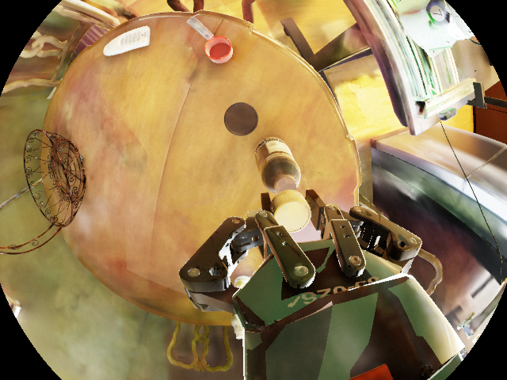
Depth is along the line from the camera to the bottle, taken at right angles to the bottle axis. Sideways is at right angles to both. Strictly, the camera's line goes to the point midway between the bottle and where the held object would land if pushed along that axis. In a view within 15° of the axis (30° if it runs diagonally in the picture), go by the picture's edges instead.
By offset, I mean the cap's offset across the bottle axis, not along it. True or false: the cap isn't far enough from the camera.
True
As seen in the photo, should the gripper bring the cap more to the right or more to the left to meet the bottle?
It should bring it more to the right.
